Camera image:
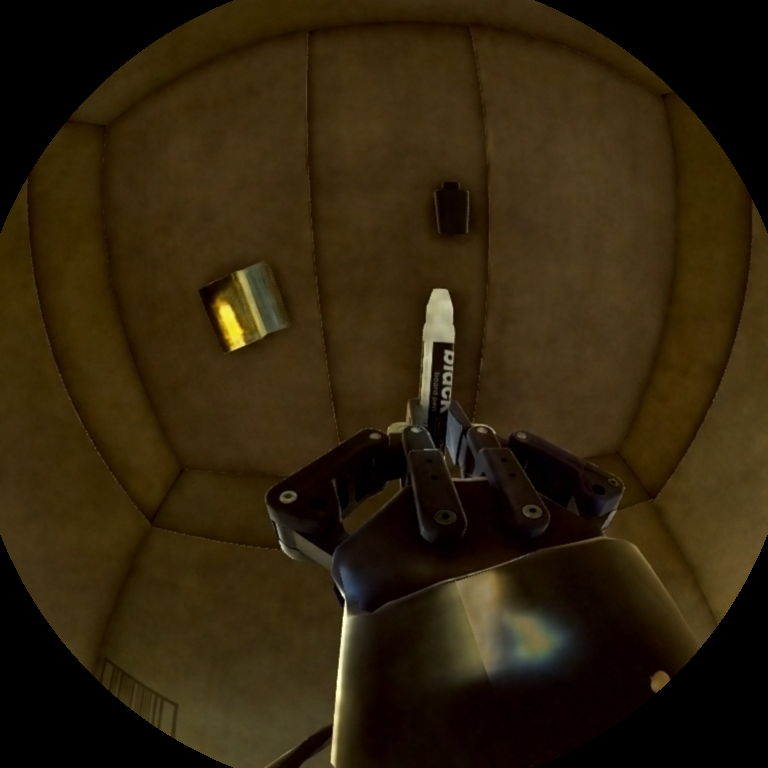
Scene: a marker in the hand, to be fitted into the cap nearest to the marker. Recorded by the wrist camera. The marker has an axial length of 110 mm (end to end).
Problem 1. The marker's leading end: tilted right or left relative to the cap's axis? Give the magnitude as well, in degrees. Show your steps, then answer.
Leading end at [440, 290]
50 mm back along its center line: [436, 381]
If it were straight, that would be at [439, 372]
The difference has a component of 2.0 px left
At about 1.72 px/mm, that's 2.0 / 1.72 = 1.2 mm
Its back end leans asin(1.2 / 50) = 1° that way, so its leading end points right
Answer: 1 degree right

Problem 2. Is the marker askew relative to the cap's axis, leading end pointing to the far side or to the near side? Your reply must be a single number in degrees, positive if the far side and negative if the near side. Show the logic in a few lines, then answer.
If it were straight, the marker would be seen about 100° from end-on
It's seen about 79° from end-on
Its back end leans 100 - 79 = 21° to the near side, so its leading end points to the far side
Answer: 21
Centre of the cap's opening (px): [453, 232]
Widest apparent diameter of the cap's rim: 28 px
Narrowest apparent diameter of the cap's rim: 1 px
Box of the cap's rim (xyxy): [439, 232, 466, 233]
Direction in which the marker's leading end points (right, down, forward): [0.04, -0.99, -0.15]
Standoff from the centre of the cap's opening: 31.8 mm
